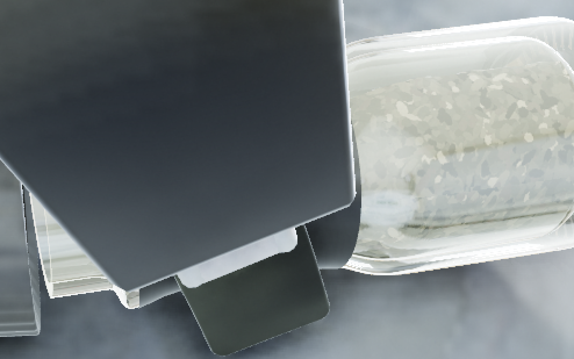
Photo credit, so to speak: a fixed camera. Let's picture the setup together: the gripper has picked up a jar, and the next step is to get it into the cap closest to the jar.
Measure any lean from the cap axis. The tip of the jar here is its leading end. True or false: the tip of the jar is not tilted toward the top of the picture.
True
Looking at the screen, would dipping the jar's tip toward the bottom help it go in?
No
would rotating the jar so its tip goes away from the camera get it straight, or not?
no
